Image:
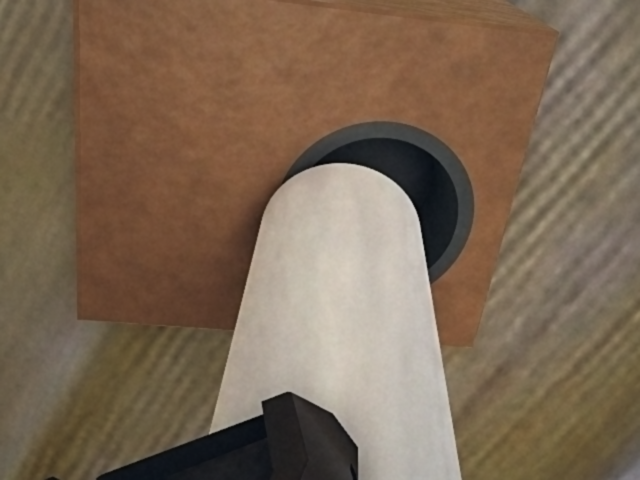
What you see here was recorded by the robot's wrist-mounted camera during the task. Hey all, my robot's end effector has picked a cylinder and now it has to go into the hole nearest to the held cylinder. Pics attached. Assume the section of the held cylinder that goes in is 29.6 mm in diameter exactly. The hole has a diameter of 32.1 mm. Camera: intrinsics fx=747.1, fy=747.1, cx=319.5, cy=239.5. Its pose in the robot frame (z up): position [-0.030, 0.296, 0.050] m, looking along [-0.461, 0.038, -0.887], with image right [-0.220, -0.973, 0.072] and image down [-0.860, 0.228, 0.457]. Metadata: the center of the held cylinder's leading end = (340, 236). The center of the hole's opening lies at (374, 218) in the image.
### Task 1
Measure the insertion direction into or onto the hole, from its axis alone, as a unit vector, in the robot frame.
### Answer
[0.00, 0.00, -1.00]
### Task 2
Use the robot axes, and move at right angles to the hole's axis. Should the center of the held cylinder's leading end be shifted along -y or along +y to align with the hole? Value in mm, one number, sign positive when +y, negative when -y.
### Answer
-7.1
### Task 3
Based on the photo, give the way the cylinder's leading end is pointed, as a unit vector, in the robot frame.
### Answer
[-0.01, -0.12, -0.99]
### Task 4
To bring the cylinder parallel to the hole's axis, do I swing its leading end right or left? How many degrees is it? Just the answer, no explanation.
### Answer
Left, 7 deg
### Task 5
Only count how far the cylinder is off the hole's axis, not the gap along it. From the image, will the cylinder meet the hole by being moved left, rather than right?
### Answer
No
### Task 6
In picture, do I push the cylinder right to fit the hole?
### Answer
Yes
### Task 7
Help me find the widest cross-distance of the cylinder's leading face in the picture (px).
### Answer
160 px
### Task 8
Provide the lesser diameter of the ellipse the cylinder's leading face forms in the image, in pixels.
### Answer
140 px
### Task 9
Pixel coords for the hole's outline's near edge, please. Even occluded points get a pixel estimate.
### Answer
(355, 141)
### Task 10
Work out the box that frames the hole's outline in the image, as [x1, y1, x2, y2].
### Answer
[290, 138, 458, 290]
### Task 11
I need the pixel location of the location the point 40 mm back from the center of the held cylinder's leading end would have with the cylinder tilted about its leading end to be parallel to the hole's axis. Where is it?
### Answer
(368, 368)
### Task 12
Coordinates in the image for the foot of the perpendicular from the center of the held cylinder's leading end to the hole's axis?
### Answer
(378, 228)
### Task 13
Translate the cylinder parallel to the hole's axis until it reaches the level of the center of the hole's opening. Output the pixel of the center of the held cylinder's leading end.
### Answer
(338, 226)
